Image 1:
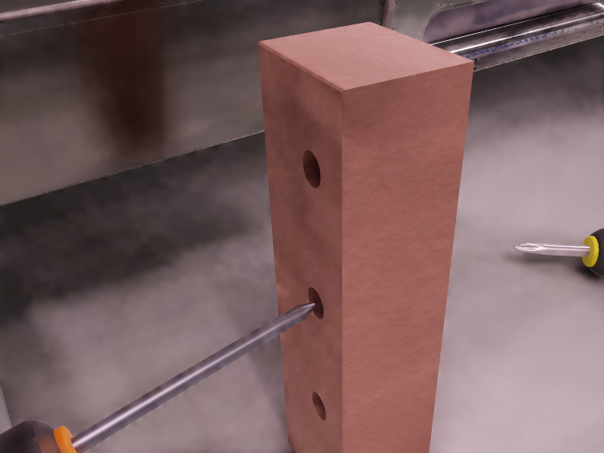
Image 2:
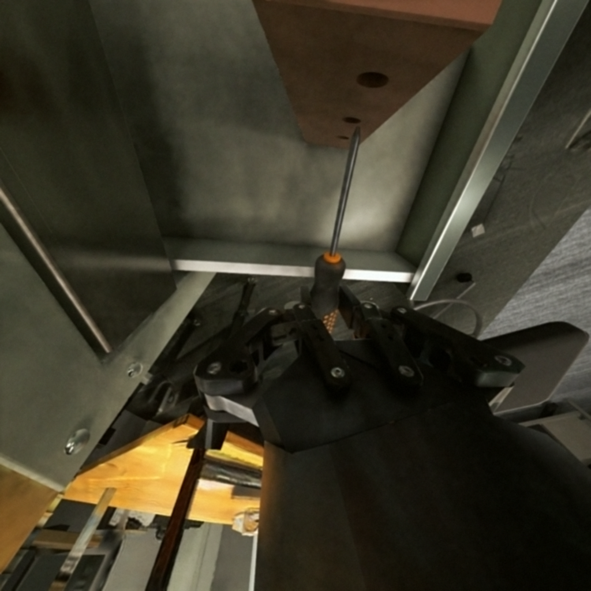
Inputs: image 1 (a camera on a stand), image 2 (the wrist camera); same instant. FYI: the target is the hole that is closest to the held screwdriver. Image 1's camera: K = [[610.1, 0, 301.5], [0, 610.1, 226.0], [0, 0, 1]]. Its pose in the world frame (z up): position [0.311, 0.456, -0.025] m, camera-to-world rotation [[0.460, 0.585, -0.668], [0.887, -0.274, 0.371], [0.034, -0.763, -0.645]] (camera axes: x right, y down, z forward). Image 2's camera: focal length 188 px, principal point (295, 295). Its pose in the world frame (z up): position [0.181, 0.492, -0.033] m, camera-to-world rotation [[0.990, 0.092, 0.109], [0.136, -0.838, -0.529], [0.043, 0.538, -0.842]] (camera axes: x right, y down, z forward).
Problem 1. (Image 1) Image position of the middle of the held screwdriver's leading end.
(314, 304)

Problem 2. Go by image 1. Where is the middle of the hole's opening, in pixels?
(315, 303)

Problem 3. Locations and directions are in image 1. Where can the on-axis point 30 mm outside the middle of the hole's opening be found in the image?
(216, 339)

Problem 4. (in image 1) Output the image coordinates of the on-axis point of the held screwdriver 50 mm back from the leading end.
(149, 403)

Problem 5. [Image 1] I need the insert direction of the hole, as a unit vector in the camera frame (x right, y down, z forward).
[0.89, -0.27, 0.37]

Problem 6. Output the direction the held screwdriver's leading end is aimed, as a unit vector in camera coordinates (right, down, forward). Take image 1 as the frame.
[0.83, -0.46, 0.31]

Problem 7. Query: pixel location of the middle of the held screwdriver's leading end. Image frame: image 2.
(358, 126)

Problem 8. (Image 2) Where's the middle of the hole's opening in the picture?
(351, 120)

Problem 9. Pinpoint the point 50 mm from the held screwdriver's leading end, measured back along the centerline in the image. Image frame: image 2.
(337, 228)

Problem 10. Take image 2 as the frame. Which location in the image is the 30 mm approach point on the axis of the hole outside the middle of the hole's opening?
(335, 190)

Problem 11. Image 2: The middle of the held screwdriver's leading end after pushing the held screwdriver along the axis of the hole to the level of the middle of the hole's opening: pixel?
(359, 119)

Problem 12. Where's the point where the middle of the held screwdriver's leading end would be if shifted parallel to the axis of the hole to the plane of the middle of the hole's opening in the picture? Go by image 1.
(321, 301)

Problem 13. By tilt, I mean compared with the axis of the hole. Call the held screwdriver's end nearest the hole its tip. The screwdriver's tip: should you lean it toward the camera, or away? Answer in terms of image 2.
away

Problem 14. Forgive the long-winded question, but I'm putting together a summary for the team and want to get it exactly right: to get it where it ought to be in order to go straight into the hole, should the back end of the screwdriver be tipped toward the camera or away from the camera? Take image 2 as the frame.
Toward

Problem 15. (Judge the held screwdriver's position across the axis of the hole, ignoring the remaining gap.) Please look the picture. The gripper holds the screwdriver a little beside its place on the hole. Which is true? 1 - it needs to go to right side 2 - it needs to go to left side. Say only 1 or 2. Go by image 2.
2

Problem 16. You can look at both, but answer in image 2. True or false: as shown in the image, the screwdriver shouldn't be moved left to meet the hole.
False

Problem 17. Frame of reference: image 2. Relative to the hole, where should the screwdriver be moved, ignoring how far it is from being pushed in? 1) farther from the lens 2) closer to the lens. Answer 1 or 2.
1

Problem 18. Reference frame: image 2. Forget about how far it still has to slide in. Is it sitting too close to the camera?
Yes

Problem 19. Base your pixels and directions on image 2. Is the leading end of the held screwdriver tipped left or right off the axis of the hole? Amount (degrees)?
left, 3°

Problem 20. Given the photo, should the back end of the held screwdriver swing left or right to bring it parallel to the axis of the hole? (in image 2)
left
